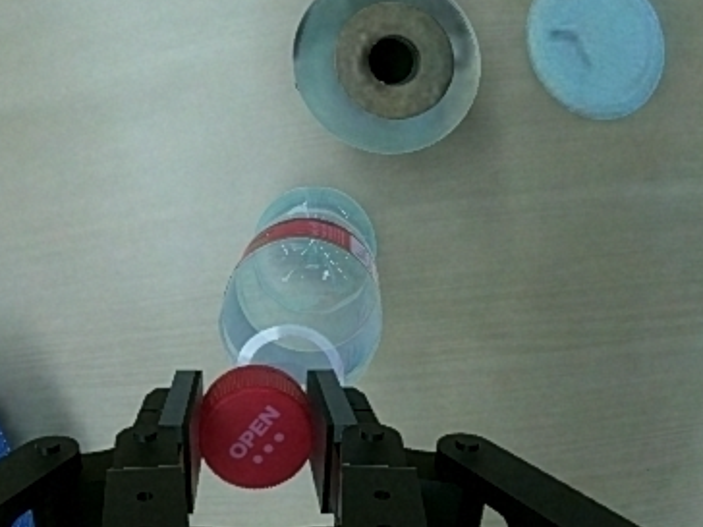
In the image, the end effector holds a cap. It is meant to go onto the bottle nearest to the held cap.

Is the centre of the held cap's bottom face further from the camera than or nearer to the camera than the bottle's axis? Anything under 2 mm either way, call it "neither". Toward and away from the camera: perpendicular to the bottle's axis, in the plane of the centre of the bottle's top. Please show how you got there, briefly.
Leading end at [255, 416], bottle at [289, 375]
Gap along the axis ≈ 22.7 mm
Pushed straight on, it lands at [266, 374]
Its miss has a component of 3.7 px further from the camera
Scale that way ≈ 2.95 px/mm
Offset = 3.7 / 2.95 = 1.3 mm
=> neither

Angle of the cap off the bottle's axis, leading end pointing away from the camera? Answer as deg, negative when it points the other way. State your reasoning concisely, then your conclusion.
If it were straight, the cap would be seen about 34° from end-on
It's seen about 24° from end-on
Its back end leans 34 - 24 = 10° nearer to the camera, so its leading end points further from the camera
=> 10

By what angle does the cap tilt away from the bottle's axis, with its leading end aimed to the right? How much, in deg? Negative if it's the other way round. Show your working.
Leading end at [255, 416]
10 mm back along its center line: [255, 432]
If it were straight, that would be at [249, 438]
The difference has a component of 5.3 px to the right
At about 4.04 px/mm, that's 5.3 / 4.04 = 1.3 mm
Its back end leans asin(1.3 / 10) = 7° that way, so its leading end points to the left
=> -7
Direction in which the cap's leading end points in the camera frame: [0.02, -0.29, 0.96]
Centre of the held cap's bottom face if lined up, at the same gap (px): [280, 418]
